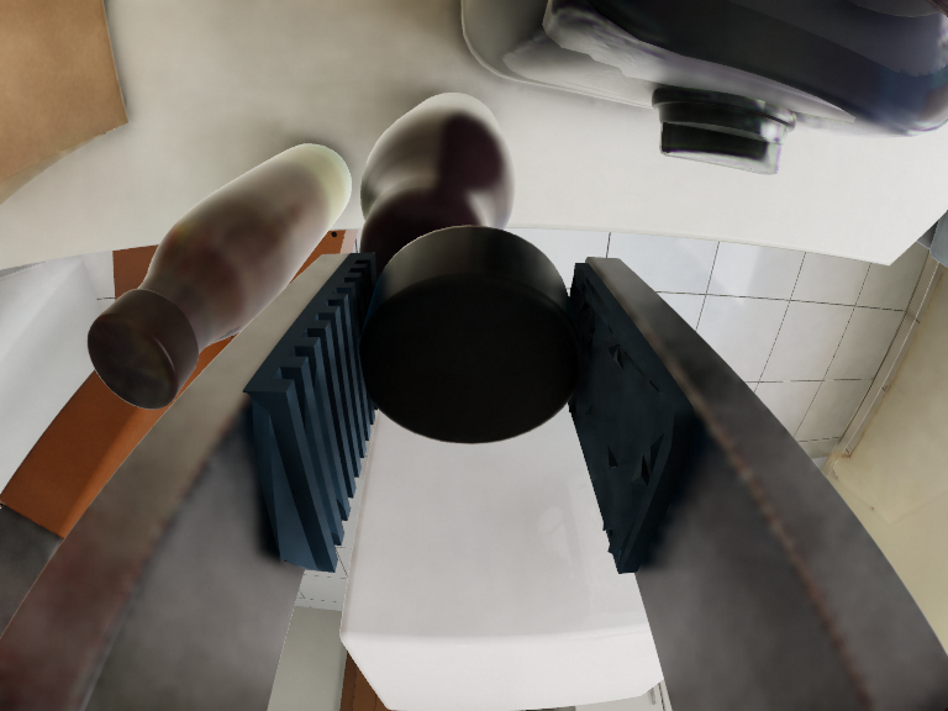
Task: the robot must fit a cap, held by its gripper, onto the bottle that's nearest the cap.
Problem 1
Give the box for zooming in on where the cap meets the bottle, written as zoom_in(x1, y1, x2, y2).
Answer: zoom_in(280, 130, 600, 450)
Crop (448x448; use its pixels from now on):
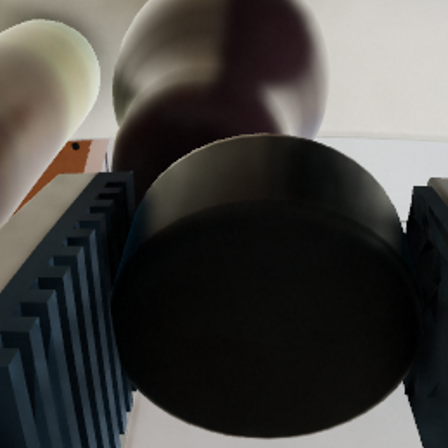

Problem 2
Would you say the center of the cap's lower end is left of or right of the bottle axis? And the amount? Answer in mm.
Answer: right, 10 mm

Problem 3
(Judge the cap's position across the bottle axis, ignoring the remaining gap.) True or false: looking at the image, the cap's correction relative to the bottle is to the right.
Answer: False

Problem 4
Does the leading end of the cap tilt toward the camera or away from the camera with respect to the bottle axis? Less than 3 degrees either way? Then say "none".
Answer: toward

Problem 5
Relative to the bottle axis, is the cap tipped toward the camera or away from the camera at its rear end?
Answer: away

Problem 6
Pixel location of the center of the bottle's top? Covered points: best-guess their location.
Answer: (195, 189)

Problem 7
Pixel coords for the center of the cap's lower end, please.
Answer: (266, 255)

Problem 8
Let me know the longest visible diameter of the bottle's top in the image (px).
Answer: 152 px

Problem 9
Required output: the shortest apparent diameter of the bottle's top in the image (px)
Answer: 136 px

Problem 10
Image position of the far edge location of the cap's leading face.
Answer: (250, 352)

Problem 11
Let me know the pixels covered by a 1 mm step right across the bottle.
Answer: 7.2

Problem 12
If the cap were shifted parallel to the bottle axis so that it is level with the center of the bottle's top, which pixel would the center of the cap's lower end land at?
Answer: (266, 191)

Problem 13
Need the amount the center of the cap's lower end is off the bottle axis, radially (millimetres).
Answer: 10 mm
